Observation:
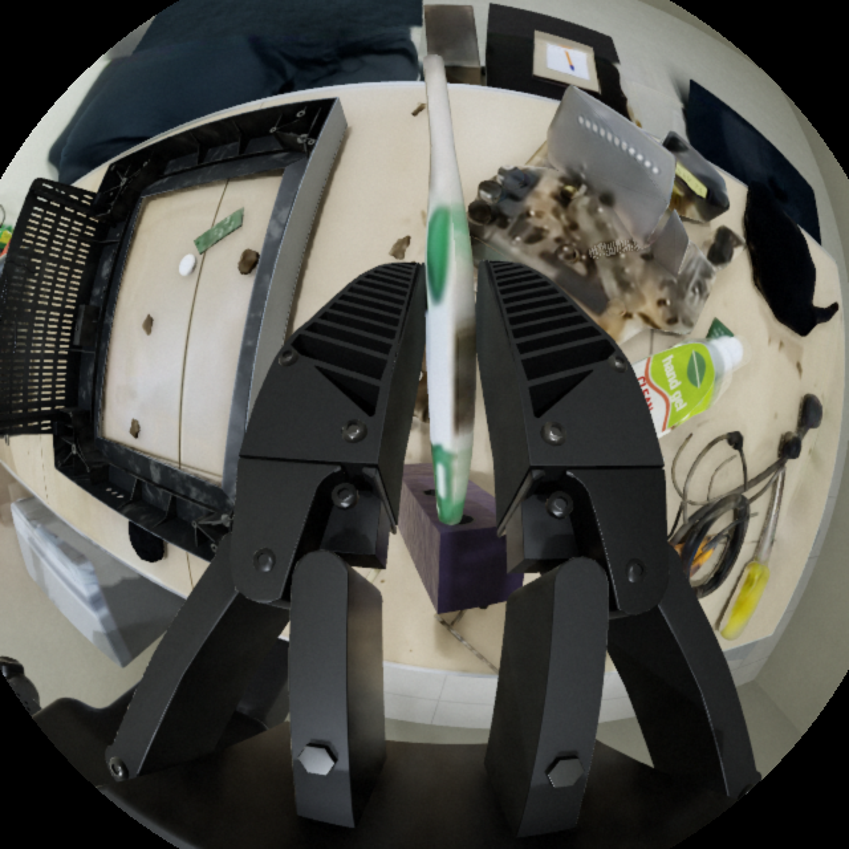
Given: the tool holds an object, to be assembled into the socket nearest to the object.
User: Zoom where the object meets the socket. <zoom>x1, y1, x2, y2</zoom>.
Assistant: <zoom>380, 420, 540, 580</zoom>
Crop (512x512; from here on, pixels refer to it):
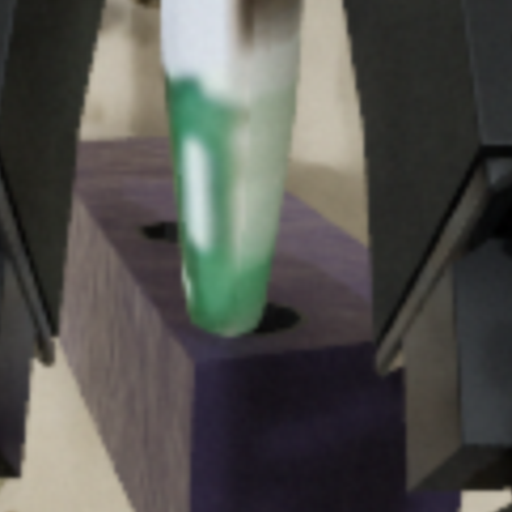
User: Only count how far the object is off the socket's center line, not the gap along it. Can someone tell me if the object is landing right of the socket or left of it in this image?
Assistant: It's landing left of it.
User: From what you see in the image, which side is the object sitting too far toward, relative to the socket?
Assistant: The left
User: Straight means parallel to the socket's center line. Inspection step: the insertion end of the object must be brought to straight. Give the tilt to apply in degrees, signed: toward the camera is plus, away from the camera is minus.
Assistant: 23.4°
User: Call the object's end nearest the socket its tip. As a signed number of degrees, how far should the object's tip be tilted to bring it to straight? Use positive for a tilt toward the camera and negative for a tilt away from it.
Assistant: +23.4°
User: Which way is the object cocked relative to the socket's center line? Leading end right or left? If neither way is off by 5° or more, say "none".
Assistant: none
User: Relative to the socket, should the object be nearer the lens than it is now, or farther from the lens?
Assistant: Farther
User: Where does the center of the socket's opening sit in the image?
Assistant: (251, 317)
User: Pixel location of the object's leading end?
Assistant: (225, 316)
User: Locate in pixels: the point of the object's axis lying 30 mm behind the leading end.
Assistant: (229, 111)
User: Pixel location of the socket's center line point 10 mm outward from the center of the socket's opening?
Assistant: (254, 242)
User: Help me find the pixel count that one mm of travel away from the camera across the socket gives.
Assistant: 2.9
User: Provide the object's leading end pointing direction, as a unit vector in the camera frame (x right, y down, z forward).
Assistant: [0.03, 0.87, 0.49]
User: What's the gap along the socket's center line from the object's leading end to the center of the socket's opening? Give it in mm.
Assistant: 2 mm
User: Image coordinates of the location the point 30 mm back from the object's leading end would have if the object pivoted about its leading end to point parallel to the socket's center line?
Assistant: (232, 70)
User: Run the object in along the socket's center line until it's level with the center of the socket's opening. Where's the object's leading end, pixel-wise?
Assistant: (224, 334)
